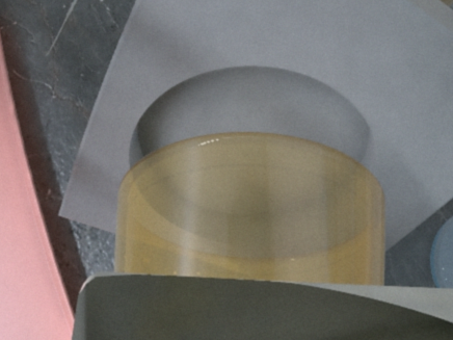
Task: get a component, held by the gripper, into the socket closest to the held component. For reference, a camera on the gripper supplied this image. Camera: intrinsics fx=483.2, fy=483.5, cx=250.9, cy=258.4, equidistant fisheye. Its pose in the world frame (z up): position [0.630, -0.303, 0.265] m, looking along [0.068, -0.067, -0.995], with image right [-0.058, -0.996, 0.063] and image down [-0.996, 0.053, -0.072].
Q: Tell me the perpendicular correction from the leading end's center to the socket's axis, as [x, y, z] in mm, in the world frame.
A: [-0.2, -0.2, -0.3]

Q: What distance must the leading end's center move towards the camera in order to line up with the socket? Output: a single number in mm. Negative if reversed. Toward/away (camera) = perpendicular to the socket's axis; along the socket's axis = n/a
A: 0

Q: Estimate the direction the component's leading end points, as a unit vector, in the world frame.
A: [0.95, -0.10, -0.31]

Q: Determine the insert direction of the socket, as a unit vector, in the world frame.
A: [0.86, -0.10, -0.51]

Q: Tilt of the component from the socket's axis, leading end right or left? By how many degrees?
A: 0°

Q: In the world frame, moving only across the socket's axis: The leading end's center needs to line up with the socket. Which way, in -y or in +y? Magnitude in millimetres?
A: 0 mm

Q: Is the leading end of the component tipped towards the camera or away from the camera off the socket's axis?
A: Towards

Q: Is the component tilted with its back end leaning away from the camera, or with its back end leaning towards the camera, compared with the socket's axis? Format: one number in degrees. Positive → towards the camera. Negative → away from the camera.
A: -13

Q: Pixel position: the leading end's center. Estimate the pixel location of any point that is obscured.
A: (251, 209)

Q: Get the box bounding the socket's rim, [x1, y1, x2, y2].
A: [129, 65, 376, 245]

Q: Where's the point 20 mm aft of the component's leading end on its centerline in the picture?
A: (249, 268)

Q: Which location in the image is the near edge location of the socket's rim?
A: (254, 65)

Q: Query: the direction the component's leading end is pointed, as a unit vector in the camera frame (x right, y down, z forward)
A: [0.03, -0.93, 0.38]

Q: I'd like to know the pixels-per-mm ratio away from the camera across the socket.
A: 2.0

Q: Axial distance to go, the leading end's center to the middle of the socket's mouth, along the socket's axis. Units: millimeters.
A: 18 mm

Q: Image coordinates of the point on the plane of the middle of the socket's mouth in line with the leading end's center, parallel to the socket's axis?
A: (252, 170)
